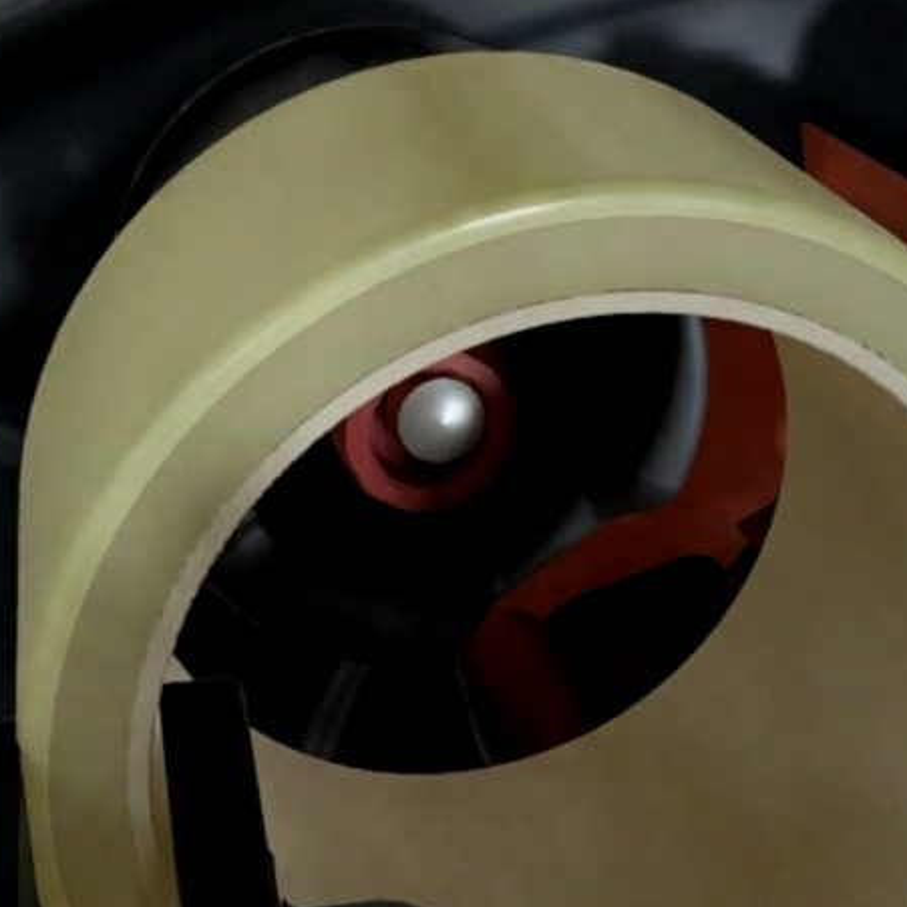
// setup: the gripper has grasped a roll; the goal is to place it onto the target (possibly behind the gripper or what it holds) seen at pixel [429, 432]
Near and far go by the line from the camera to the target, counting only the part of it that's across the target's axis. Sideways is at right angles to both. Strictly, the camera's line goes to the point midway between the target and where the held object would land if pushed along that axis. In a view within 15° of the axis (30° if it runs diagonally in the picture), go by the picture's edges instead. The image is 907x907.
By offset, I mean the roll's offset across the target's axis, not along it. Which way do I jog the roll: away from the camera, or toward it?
away
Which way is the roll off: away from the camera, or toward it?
toward
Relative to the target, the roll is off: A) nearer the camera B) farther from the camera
A
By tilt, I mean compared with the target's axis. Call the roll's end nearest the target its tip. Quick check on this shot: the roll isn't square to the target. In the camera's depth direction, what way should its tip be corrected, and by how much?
Away from the camera, 3°
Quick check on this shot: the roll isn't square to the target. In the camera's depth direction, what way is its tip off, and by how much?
Toward the camera, 3°
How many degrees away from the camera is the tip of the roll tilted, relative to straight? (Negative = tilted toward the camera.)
-3°
